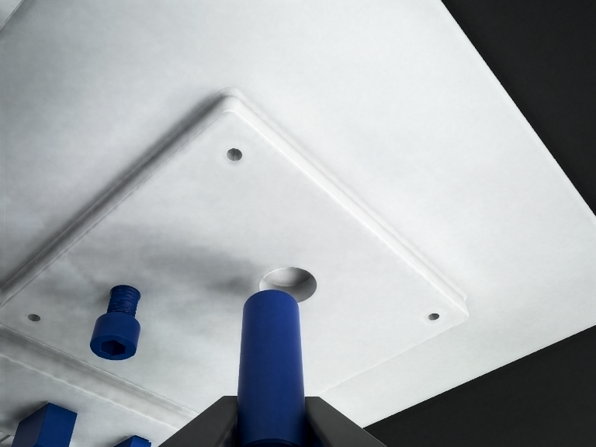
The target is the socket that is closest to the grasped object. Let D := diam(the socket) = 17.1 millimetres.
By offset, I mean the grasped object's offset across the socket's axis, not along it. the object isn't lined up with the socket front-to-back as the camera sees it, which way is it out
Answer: forward, toward the camera
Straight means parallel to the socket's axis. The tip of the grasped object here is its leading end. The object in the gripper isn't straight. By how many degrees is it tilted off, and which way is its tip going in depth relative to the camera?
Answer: 11°, tip away from the camera
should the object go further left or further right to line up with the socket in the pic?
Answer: further right
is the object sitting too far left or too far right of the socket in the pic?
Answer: too far left
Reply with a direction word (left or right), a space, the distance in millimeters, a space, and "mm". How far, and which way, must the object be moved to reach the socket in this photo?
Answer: right 5.2 mm
